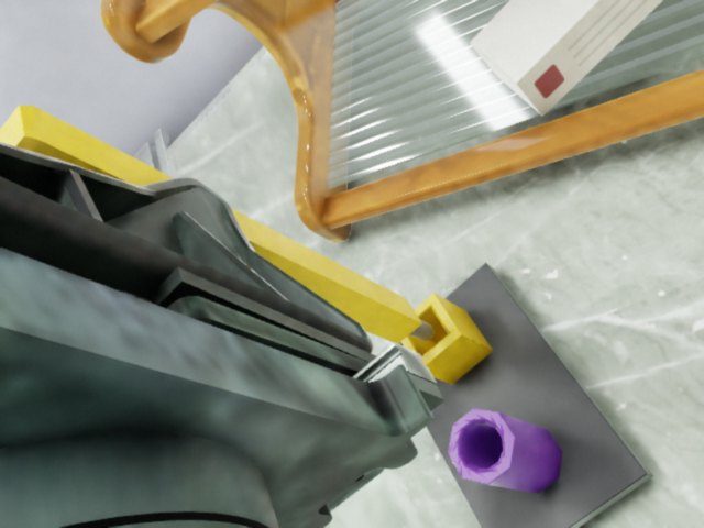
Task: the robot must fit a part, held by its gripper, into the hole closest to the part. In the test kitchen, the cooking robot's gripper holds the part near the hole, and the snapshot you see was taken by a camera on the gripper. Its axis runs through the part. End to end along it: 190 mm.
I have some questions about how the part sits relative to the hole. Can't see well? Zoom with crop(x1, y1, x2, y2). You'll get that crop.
crop(390, 280, 510, 400)
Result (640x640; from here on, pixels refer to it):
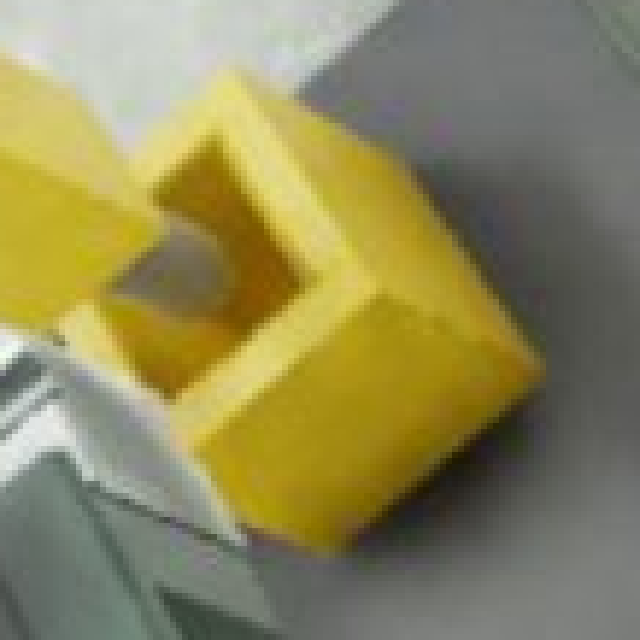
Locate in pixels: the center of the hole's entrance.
[189, 272]
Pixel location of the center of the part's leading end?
[202, 283]
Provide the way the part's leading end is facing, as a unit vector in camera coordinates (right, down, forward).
[0.58, 0.31, 0.75]
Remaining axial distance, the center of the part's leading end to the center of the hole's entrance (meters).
0.001 m
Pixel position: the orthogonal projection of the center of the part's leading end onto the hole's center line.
[181, 268]
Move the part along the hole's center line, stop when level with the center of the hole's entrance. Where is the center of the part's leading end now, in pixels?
[210, 287]
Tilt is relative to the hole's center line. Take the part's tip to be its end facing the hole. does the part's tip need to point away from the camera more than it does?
no
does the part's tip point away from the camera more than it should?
yes
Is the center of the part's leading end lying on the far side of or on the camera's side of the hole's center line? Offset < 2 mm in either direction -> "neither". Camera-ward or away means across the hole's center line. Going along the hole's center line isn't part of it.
camera's side
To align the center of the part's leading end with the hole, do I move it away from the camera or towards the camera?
away
